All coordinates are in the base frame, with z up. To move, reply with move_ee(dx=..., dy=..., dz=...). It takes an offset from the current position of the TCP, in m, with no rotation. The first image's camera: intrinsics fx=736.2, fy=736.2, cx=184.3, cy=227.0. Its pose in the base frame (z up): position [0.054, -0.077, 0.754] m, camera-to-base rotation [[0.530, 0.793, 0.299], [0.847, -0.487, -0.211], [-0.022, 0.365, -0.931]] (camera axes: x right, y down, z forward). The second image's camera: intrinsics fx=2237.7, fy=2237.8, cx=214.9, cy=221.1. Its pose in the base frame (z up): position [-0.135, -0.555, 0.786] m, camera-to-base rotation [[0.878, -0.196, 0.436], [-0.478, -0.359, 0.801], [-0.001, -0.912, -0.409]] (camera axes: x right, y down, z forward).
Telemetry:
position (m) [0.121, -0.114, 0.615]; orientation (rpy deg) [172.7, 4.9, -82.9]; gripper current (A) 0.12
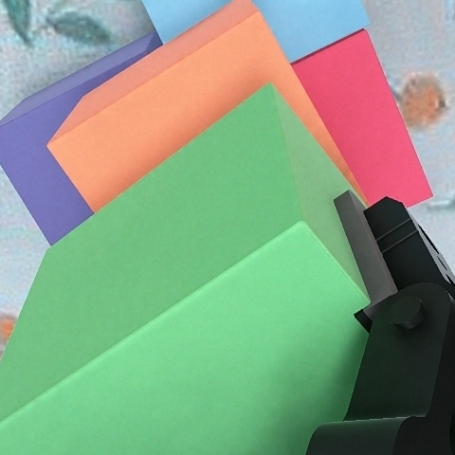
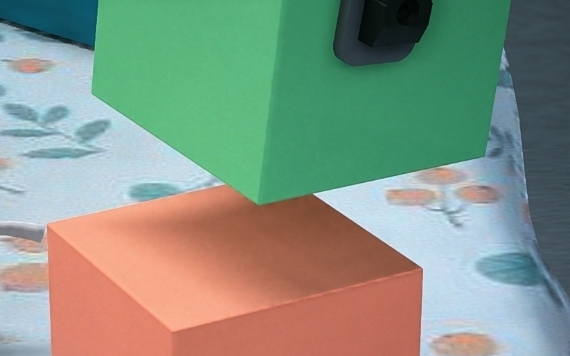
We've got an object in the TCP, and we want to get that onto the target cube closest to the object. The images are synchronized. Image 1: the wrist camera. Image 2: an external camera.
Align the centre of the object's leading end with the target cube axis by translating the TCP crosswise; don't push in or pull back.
move_ee(dx=-0.014, dy=0.002, dz=0.000)
